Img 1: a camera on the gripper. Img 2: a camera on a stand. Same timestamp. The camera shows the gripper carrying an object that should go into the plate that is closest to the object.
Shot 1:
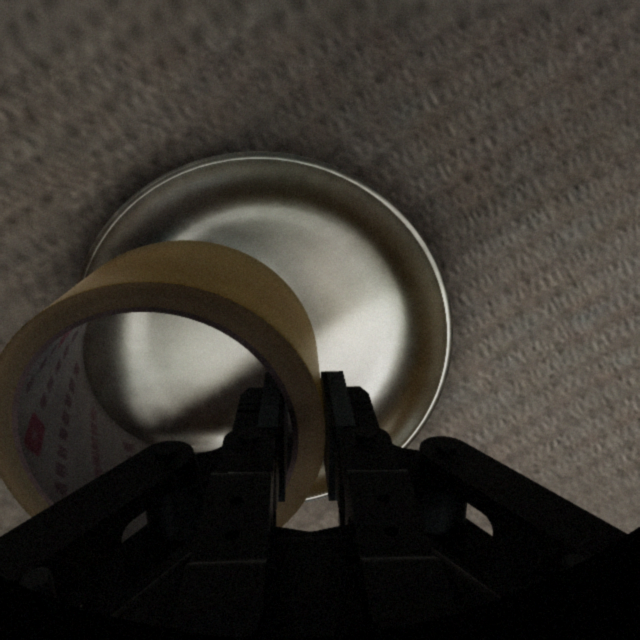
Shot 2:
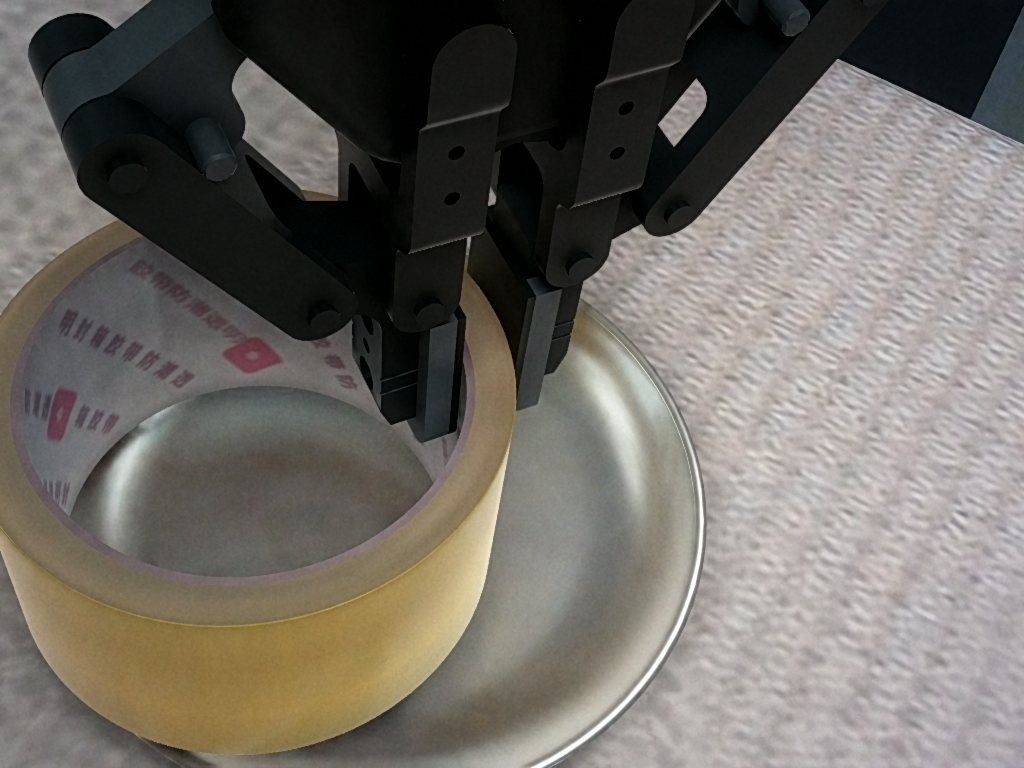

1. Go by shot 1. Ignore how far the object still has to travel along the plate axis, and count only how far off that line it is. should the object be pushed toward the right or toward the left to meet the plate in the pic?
toward the right

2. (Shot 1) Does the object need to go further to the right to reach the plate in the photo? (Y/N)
Y

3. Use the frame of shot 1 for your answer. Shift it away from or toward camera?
Toward

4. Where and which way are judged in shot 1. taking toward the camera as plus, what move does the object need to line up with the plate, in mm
+12.6 mm
